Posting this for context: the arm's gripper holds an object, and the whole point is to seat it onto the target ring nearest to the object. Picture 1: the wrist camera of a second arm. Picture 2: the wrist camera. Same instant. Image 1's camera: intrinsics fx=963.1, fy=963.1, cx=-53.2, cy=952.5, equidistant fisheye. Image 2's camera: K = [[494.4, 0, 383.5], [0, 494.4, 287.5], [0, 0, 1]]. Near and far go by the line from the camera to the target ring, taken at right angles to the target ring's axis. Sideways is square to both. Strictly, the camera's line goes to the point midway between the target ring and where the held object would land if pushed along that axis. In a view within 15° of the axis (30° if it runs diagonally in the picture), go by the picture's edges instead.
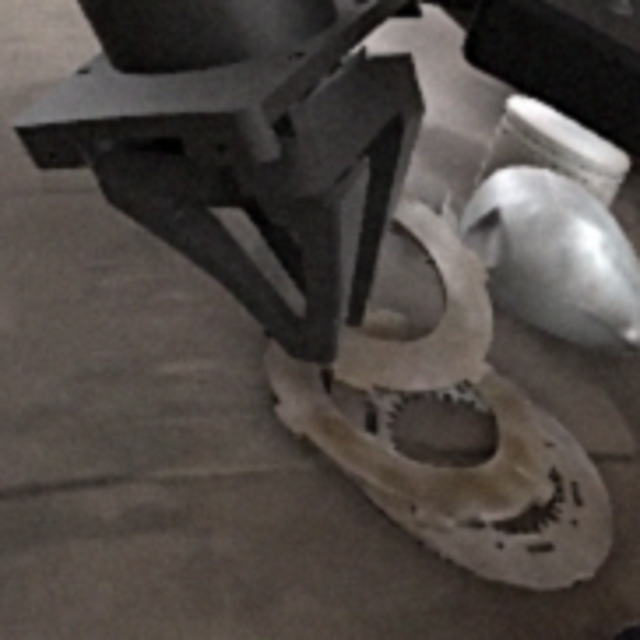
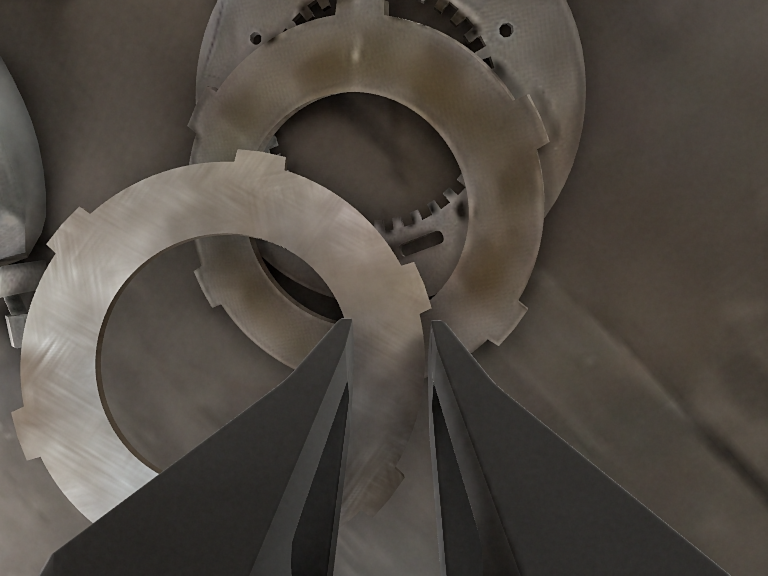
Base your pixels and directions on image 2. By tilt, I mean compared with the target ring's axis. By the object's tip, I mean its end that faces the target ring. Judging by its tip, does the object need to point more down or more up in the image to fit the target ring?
up

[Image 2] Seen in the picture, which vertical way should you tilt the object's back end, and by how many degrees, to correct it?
Down, 8°

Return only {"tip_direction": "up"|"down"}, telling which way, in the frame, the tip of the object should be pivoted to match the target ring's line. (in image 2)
{"tip_direction": "up"}

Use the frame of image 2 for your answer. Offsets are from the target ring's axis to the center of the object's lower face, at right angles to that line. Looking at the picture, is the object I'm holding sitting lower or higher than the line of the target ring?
lower

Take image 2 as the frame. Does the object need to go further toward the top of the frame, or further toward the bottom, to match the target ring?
Further toward the top

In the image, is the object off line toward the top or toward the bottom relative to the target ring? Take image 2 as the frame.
Toward the bottom

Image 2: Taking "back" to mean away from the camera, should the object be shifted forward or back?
forward

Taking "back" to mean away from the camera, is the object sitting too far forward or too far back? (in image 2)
too far back

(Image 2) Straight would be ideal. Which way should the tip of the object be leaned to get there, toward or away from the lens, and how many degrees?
Toward the lens, 18°
